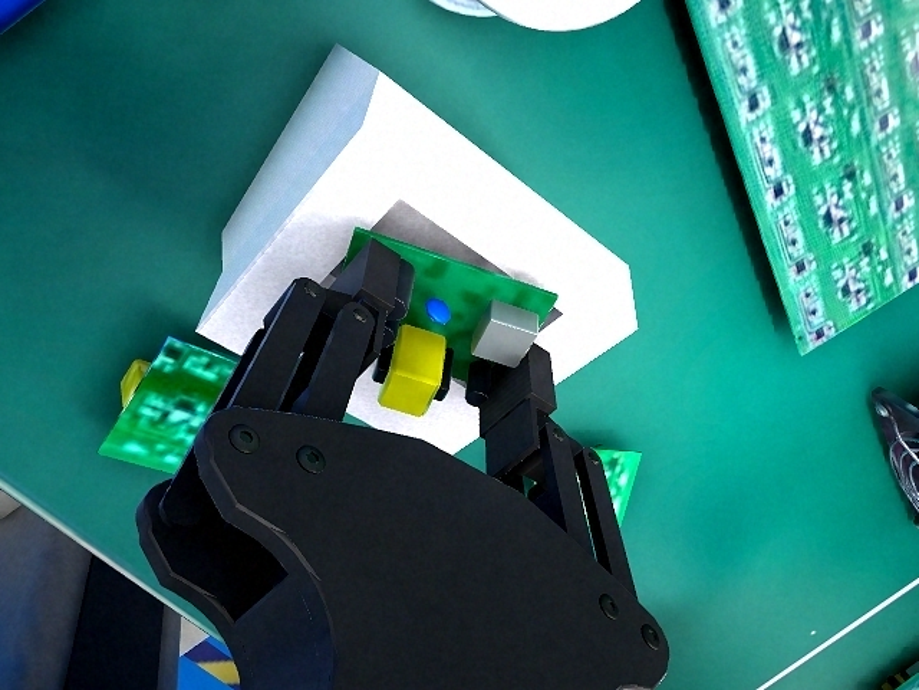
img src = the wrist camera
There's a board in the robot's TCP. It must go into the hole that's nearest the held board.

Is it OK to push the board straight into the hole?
No. Turn the board 20° clockwise, as seen from its tail end. Then slide it straight in.
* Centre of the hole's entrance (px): (436, 304)
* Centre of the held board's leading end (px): (434, 314)
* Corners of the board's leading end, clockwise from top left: (355, 225), (558, 293), (500, 388), (321, 333)
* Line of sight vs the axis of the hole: 43°
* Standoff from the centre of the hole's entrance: 4.2 mm
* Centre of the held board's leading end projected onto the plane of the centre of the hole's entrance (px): (436, 302)
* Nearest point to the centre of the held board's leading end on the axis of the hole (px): (434, 316)
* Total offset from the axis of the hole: 0.4 mm
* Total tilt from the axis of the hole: 1°
